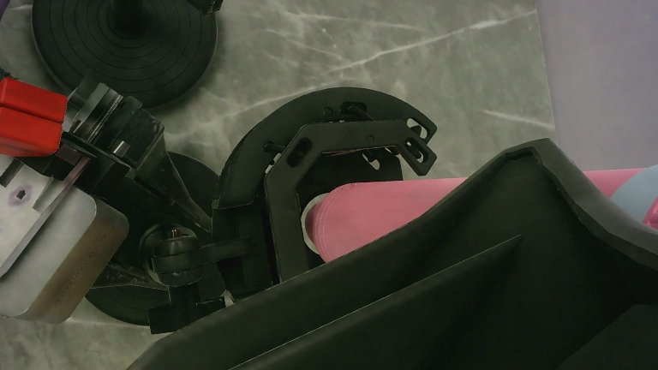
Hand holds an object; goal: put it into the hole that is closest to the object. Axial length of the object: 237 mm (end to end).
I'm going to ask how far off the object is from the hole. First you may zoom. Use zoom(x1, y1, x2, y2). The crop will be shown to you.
zoom(170, 140, 360, 330)
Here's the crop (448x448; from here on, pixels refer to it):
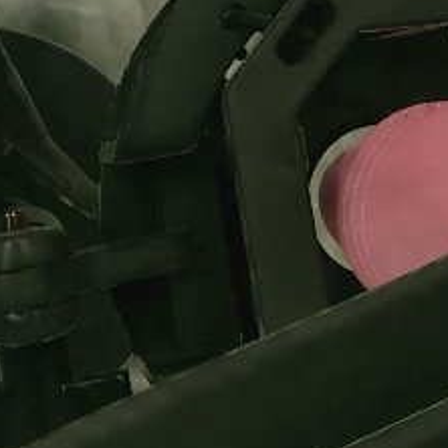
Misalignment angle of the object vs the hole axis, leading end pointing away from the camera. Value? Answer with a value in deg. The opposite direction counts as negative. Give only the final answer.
-1
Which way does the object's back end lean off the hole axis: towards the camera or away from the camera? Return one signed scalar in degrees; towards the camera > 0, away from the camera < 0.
-1
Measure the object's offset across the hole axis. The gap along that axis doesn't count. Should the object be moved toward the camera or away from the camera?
away from the camera
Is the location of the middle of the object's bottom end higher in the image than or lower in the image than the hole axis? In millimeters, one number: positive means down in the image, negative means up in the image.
0
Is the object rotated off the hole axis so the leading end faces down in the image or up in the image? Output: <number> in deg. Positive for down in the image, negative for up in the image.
-1
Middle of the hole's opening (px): (385, 200)
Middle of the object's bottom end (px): (361, 196)
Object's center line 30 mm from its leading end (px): (422, 207)
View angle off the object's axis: 19°
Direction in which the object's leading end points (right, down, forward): [-0.32, 0.00, 0.95]
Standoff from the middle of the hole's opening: 9 mm
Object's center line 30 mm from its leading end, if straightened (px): (419, 203)
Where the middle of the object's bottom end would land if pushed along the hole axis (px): (346, 194)
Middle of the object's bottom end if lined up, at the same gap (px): (400, 202)
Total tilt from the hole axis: 1°
